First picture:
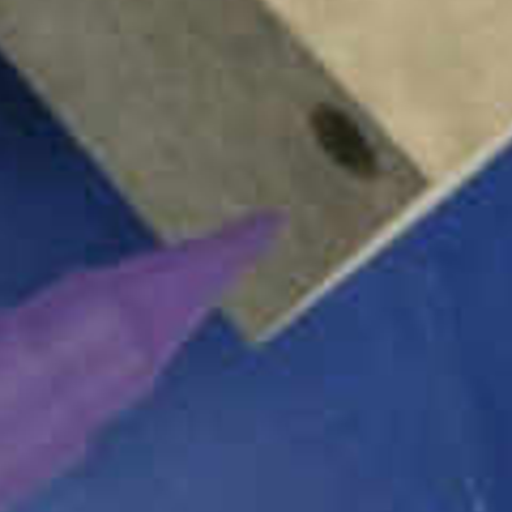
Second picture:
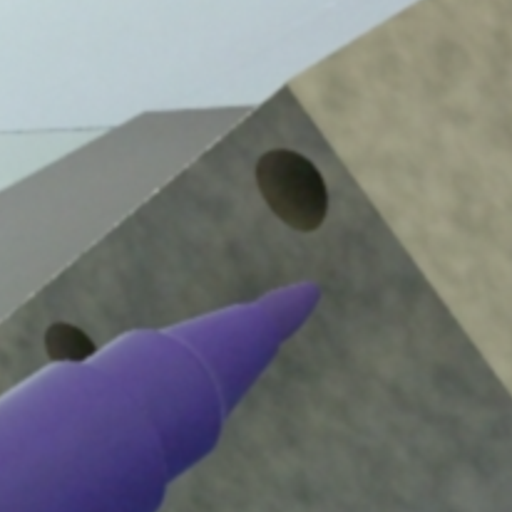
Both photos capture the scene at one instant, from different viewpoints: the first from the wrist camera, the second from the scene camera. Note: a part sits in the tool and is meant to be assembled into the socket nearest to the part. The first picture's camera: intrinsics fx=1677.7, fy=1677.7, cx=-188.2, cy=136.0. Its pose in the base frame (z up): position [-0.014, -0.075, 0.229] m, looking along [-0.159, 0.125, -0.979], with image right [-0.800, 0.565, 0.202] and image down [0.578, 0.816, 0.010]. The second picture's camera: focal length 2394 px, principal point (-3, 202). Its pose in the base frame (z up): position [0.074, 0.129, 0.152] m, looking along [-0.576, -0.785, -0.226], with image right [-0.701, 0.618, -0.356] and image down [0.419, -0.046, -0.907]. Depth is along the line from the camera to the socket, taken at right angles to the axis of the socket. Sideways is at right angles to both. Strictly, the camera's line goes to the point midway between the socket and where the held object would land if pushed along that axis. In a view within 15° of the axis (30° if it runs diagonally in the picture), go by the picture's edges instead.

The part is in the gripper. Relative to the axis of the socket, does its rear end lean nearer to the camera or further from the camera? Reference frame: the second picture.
further
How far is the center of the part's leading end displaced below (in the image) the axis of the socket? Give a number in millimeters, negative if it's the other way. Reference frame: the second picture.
8.8
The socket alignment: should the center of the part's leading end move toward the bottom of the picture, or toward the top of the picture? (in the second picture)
up
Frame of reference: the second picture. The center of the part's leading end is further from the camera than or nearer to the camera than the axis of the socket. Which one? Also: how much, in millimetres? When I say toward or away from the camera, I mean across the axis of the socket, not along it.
nearer, 1.3 mm
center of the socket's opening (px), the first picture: (343, 142)
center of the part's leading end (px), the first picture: (281, 214)
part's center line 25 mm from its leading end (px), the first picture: (62, 361)
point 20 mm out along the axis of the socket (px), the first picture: (170, 275)
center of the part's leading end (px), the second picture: (317, 287)
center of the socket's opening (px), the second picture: (292, 189)
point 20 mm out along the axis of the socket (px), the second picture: (150, 282)
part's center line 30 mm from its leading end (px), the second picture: (84, 450)
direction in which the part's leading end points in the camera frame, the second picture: [0.73, -0.44, 0.52]
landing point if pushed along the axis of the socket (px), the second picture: (354, 262)
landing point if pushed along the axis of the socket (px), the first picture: (326, 180)
